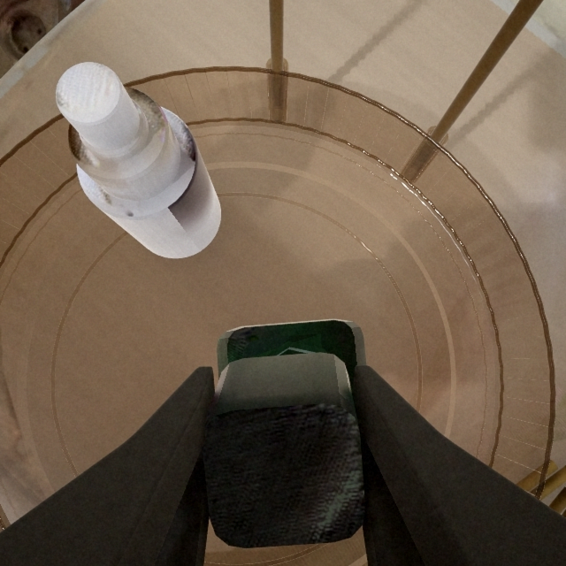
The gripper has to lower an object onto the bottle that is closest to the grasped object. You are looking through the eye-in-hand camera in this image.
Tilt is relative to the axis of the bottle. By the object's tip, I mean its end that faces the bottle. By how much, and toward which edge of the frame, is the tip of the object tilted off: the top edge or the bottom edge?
14.2° toward the top edge

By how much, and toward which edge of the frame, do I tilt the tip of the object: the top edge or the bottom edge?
14.2° toward the bottom edge

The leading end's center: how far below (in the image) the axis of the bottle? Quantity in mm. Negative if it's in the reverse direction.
5.7

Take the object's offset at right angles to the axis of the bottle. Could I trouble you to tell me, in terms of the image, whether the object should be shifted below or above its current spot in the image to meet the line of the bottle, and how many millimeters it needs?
Above, 5.7 mm

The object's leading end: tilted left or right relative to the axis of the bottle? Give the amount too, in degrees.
1.4° right

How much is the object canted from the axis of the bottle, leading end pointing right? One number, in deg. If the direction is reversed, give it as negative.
1.4

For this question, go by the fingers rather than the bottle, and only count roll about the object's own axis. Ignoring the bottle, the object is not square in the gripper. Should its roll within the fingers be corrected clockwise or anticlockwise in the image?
Clockwise

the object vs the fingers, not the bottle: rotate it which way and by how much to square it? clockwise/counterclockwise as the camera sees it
clockwise, 4.6°
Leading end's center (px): [286, 415]
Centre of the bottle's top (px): [297, 388]
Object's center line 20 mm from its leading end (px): [285, 449]
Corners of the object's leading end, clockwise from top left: [217, 360], [346, 350], [355, 468], [229, 478]
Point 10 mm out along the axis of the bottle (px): [298, 391]
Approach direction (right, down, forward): [0.00, 0.14, 0.99]
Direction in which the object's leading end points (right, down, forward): [0.02, -0.11, 0.99]
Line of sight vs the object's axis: 19.7°

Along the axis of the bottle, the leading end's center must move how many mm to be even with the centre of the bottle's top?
Unclear from nearly end-on: about 2 to 17 mm. A look from the side would settle it.
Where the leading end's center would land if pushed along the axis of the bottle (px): [286, 412]
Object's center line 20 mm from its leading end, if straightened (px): [287, 424]
